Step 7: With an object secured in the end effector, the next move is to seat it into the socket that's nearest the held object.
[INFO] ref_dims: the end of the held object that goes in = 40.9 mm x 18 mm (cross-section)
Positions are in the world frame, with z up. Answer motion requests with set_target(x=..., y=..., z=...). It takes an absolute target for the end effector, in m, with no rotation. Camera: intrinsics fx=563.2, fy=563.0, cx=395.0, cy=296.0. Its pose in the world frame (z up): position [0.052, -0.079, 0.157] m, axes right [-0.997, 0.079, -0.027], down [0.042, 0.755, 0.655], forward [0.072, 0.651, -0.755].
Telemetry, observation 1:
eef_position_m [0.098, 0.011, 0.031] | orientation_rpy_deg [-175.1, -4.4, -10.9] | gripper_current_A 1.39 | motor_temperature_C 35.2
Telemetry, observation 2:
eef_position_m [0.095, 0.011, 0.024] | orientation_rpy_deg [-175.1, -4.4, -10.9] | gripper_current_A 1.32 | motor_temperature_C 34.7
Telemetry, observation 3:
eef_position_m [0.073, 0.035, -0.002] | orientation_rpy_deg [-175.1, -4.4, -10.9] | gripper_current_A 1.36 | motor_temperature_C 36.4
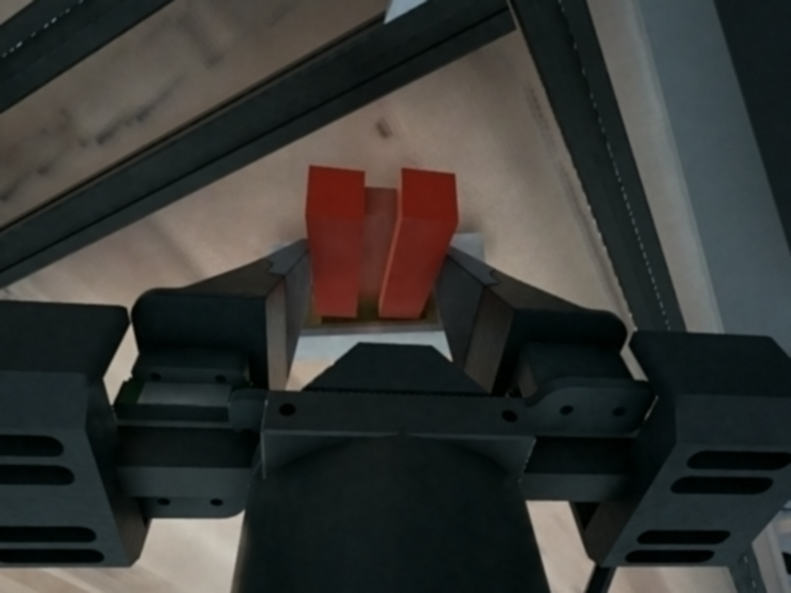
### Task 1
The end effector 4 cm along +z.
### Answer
set_target(x=0.073, y=0.035, z=0.038)

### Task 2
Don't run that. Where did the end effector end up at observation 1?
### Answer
[0.098, 0.011, 0.031]

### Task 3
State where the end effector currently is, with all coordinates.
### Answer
[0.073, 0.035, -0.002]
